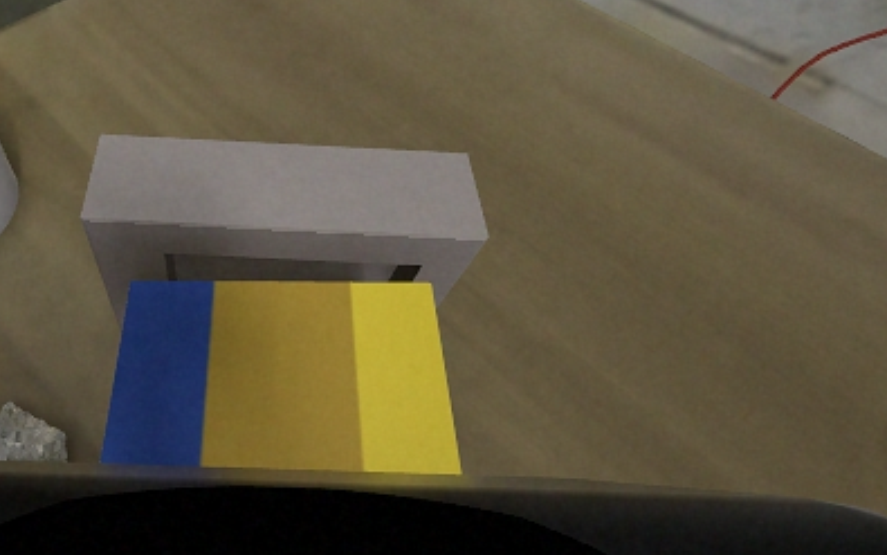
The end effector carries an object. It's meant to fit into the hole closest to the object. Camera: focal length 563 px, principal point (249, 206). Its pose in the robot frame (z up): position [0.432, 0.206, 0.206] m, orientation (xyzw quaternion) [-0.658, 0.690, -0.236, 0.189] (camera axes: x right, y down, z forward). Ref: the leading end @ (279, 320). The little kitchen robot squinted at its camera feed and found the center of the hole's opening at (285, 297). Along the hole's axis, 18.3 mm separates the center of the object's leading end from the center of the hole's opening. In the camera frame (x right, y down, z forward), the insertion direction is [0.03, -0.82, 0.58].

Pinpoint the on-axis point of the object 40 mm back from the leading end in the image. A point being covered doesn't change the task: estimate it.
(278, 455)

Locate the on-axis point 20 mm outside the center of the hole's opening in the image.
(285, 349)

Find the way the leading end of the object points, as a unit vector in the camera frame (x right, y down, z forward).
[0.04, -0.83, 0.56]

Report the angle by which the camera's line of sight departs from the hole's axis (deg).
64 degrees

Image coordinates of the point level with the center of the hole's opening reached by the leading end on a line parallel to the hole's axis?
(279, 269)

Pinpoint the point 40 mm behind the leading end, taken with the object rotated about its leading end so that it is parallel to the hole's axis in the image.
(279, 454)

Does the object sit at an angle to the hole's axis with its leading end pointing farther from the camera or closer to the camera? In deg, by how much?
closer, 1 degree

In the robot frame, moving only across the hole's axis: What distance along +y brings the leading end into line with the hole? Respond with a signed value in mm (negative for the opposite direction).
-4.3

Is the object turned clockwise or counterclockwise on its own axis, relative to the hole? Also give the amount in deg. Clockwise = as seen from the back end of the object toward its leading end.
counterclockwise, 6 degrees

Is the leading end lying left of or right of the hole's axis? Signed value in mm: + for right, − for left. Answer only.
-2.2

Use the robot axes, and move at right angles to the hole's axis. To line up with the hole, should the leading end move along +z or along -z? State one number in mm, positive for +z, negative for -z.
-20.8

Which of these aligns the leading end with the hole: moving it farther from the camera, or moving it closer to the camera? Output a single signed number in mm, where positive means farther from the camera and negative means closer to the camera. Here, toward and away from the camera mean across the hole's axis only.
21.2

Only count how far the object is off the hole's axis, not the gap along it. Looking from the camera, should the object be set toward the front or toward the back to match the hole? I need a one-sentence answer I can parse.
It should be set toward the back.

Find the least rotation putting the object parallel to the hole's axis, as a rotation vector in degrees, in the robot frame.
[0, 1, 0]

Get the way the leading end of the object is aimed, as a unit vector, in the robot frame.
[0.99, -0.10, 0.03]

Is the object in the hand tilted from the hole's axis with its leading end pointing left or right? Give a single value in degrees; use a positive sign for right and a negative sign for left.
0
